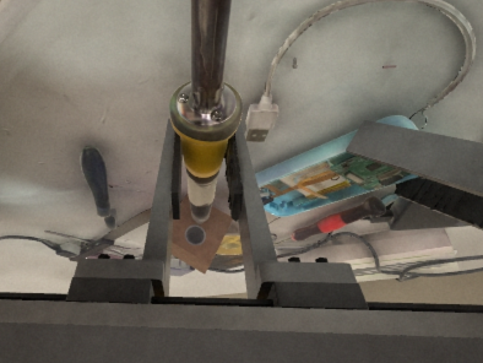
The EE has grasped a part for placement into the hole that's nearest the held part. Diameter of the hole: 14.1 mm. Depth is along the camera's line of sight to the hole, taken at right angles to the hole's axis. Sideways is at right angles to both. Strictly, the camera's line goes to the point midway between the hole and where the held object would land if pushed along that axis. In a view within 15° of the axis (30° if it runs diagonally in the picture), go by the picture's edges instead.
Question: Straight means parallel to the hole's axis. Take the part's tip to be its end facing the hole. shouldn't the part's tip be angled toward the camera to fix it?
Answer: yes
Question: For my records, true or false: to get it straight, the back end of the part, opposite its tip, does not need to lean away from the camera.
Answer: False
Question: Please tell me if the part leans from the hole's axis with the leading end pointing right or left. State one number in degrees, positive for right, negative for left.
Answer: 6
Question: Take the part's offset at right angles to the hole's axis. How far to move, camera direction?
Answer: 9 mm toward the camera.
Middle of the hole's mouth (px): [195, 235]
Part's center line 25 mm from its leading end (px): [200, 207]
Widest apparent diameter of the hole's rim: 18 px
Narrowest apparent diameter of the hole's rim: 17 px
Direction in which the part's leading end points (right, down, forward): [0.05, 0.54, 0.84]
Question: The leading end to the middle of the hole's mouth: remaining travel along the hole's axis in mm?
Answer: Unclear from this far: roughly 6 to 33 mm. A closer look would help.
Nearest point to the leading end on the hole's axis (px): [196, 230]
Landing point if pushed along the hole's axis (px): [198, 225]
